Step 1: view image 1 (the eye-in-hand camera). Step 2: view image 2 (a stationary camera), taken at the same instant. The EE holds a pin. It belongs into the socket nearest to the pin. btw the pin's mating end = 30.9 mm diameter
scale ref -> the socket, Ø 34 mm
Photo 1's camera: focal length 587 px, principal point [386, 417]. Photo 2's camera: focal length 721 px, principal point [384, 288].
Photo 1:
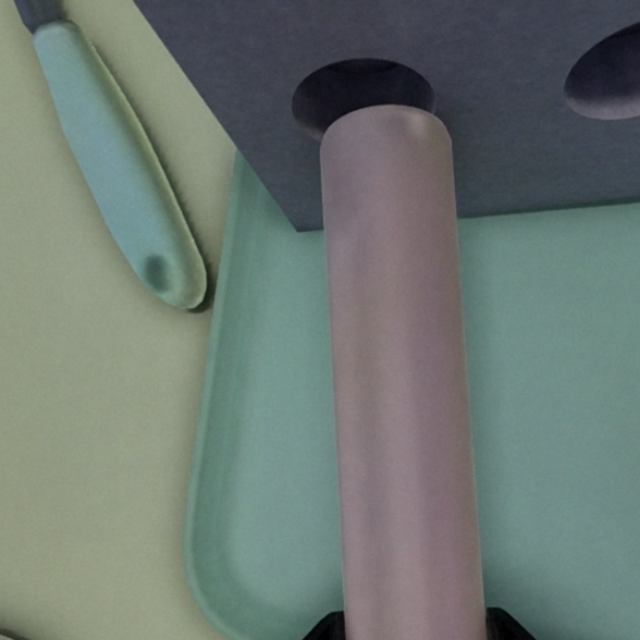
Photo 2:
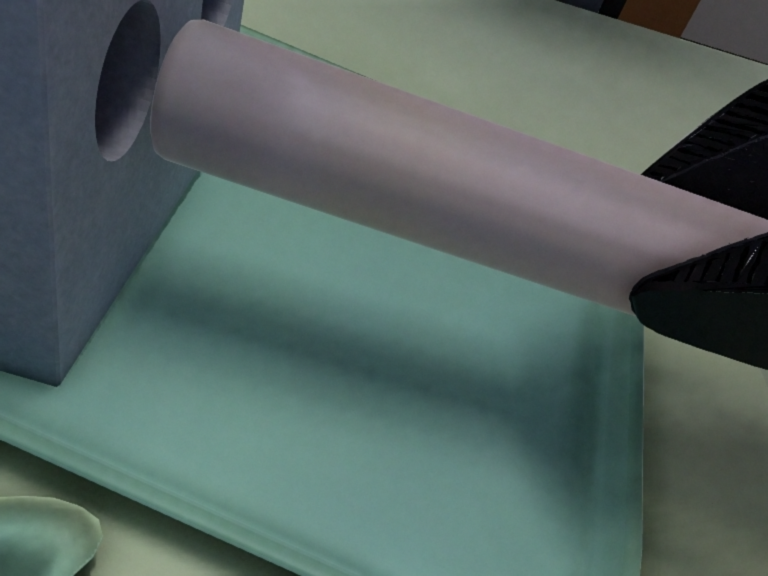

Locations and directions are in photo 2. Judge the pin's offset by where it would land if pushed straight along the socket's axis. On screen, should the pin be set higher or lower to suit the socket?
lower
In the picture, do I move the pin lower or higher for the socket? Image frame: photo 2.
Move it lower in the picture.
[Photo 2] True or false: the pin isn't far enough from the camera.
False
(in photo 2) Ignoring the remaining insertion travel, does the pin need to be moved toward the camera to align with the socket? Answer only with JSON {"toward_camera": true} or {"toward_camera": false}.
{"toward_camera": true}
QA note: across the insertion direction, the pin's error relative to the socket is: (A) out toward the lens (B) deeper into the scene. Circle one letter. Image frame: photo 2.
B
